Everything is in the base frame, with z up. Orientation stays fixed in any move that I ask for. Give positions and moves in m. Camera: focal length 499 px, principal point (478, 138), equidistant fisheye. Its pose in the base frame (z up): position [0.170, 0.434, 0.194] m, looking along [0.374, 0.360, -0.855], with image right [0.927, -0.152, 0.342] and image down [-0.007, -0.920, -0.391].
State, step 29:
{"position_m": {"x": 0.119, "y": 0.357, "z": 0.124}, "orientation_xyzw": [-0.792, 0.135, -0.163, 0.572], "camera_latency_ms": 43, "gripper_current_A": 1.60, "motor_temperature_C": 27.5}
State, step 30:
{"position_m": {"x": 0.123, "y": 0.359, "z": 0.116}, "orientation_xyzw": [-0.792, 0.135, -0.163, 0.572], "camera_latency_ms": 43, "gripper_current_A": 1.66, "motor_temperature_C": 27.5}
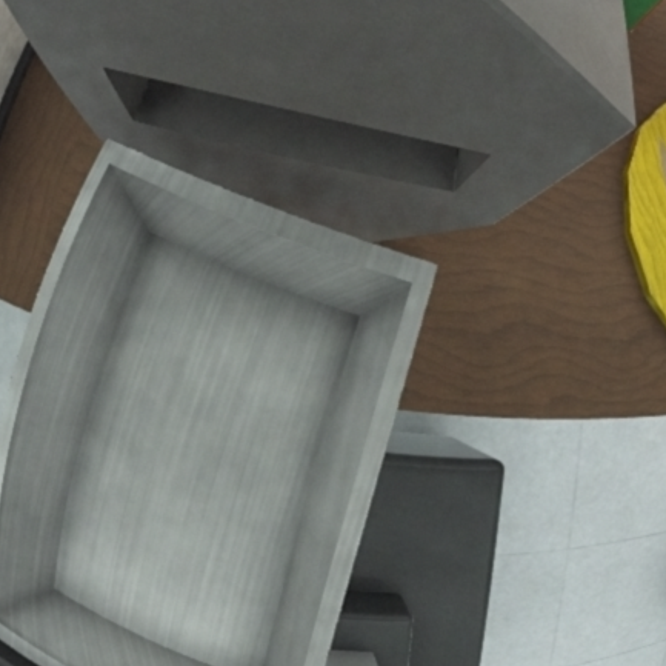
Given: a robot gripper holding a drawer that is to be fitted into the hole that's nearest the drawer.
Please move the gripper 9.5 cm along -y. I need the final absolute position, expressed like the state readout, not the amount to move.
{"x": 0.123, "y": 0.264, "z": 0.116}
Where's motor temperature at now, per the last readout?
27.5 C
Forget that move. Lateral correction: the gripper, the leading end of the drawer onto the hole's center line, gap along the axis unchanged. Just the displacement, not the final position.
{"x": 0.002, "y": -0.001, "z": 0.009}
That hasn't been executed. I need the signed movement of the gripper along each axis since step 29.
{"x": 0.004, "y": 0.002, "z": -0.008}
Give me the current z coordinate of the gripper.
0.116
